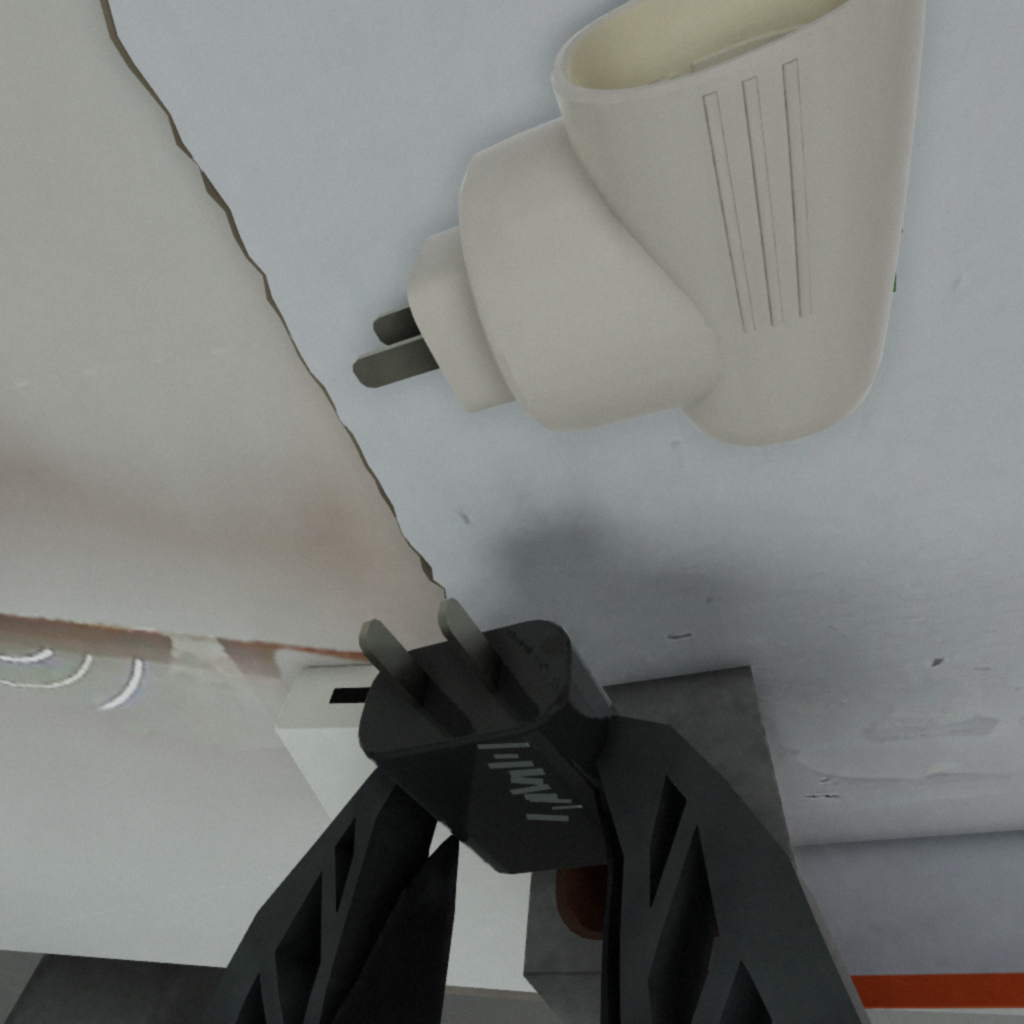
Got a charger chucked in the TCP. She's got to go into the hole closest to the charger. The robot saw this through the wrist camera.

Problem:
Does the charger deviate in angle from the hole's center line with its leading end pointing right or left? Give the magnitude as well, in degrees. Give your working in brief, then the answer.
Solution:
Leading end at [568, 813]
50 mm back along its center line: [435, 656]
If it were straight, that would be at [466, 633]
The difference has a component of 38.2 px left
At about 6.99 px/mm, that's 38.2 / 6.99 = 5.5 mm
Its tail end leans asin(5.5 / 50) = 6° that way, so its leading end points right
Answer: right, 6°
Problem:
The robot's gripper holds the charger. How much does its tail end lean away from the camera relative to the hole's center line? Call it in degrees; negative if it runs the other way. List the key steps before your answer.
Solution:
If it were straight, the charger would be seen about 34° from end-on
It's seen about 34° from end-on
Its tail end leans 34 - 34 = 0°
Answer: 0
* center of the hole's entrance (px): [654, 870]
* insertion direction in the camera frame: [0.34, 0.77, 0.54]
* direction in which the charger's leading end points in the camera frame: [0.43, 0.71, 0.56]
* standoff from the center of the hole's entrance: 32.4 mm
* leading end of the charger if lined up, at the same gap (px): [614, 787]
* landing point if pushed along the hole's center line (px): [613, 893]
